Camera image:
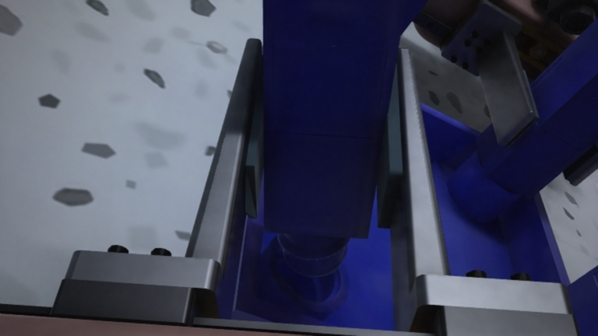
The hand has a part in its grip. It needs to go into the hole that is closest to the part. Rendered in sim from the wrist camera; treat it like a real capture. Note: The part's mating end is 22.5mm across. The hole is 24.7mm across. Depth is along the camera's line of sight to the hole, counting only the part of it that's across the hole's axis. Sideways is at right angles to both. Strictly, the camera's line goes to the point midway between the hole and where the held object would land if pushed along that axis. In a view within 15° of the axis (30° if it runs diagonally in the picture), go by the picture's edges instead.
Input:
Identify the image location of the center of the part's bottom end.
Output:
(313, 253)
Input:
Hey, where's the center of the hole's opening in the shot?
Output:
(309, 269)
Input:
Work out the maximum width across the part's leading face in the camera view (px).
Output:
62
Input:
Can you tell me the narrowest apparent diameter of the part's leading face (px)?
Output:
48
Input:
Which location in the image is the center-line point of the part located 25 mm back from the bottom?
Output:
(317, 200)
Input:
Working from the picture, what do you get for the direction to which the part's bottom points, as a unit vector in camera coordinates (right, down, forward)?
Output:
[-0.03, 0.74, 0.67]
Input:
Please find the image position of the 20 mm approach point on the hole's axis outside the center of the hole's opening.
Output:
(340, 236)
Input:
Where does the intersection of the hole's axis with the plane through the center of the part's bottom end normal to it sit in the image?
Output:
(322, 256)
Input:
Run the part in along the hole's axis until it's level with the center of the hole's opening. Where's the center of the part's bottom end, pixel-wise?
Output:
(301, 267)
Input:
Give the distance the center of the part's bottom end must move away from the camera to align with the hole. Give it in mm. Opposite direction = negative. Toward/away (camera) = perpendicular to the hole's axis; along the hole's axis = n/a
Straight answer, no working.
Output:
1.9
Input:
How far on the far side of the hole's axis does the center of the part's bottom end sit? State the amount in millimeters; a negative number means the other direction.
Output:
-1.9
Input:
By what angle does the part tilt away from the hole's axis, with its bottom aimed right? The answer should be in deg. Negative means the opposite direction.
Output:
23
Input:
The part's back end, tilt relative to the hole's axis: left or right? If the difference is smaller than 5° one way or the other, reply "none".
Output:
left
